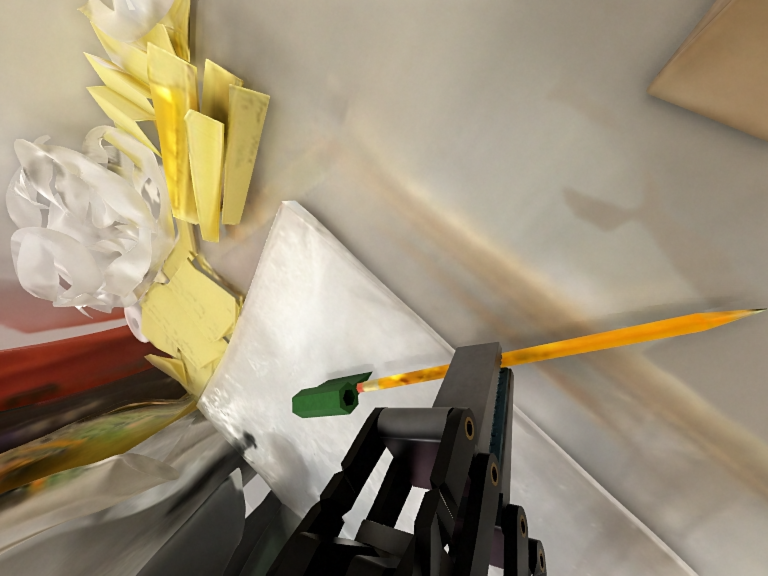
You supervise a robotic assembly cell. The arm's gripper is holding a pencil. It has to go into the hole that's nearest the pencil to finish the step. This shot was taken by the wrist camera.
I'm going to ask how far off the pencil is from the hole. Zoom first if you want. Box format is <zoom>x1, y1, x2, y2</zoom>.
<zoom>320, 350, 420, 450</zoom>
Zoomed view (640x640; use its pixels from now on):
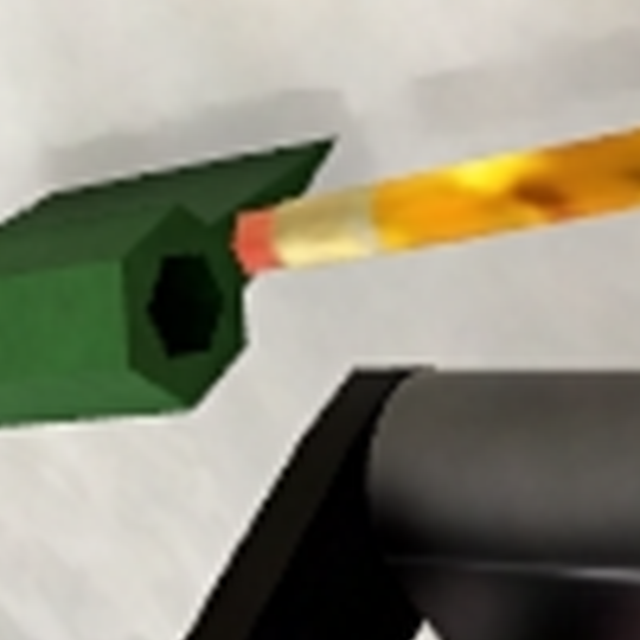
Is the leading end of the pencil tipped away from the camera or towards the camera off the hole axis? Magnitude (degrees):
5.7 deg towards
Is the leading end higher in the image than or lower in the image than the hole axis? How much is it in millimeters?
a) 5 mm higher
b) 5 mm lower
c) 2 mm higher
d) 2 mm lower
a
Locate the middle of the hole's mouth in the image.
[186, 304]
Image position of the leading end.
[245, 244]
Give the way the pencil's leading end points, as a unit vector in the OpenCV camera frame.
[-0.83, 0.32, 0.45]
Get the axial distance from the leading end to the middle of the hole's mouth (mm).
10
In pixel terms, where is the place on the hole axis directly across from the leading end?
[251, 296]
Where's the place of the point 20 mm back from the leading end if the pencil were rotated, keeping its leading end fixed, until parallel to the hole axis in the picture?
[390, 222]
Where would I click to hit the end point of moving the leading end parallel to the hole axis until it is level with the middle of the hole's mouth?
[181, 254]
